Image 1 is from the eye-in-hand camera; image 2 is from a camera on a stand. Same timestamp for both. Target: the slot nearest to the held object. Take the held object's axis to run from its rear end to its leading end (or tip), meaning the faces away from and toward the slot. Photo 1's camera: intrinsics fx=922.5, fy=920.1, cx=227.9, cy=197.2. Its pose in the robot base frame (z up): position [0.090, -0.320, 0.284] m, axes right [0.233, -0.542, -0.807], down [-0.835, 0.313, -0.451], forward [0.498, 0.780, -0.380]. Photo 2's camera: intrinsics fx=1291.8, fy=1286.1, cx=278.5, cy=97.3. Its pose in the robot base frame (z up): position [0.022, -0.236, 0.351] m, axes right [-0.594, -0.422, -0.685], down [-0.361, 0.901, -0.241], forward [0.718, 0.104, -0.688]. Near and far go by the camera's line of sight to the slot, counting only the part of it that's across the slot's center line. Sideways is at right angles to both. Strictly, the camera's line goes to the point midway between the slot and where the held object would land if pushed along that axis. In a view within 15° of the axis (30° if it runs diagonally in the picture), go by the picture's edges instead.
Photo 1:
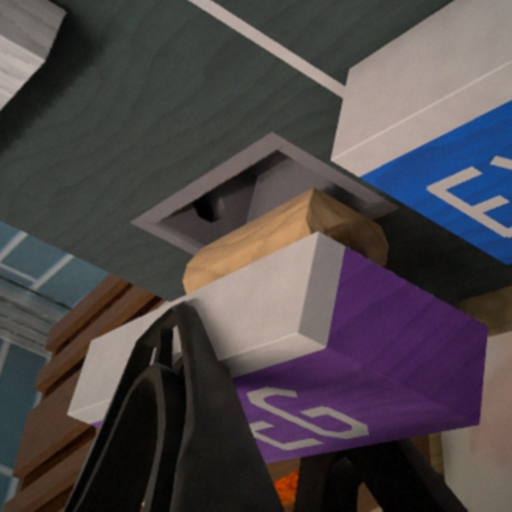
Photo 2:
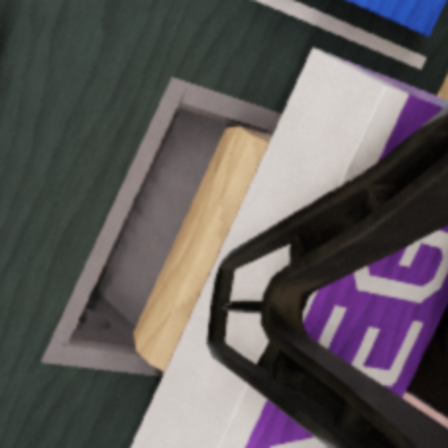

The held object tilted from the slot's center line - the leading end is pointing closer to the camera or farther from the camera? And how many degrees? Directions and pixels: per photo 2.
1° farther
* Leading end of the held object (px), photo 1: [285, 237]
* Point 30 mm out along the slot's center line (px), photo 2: [283, 325]
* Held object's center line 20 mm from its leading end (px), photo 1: [263, 333]
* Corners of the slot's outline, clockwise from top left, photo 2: [179, 105], [268, 134], [164, 355], [69, 342]
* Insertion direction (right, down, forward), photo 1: [0.22, -0.84, 0.49]
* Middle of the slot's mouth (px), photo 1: [253, 215]
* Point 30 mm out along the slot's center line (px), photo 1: [217, 363]
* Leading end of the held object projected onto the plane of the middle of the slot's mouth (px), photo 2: [205, 232]
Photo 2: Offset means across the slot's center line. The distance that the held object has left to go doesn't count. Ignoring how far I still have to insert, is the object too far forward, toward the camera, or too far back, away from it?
It's too far back.
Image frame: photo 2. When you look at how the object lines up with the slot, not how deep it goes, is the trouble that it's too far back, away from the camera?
Yes
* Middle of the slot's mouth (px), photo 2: [171, 235]
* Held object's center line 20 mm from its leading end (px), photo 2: [286, 293]
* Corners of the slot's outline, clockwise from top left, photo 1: [154, 224], [276, 151], [368, 204], [236, 266]
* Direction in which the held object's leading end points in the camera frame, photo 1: [0.22, -0.83, 0.51]
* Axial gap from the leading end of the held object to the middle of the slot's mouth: 2 mm
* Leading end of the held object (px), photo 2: [212, 238]
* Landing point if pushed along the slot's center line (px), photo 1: [287, 227]
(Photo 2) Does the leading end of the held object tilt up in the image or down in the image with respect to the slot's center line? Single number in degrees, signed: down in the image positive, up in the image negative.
+1
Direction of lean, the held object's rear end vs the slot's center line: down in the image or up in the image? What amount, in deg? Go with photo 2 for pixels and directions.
1° up
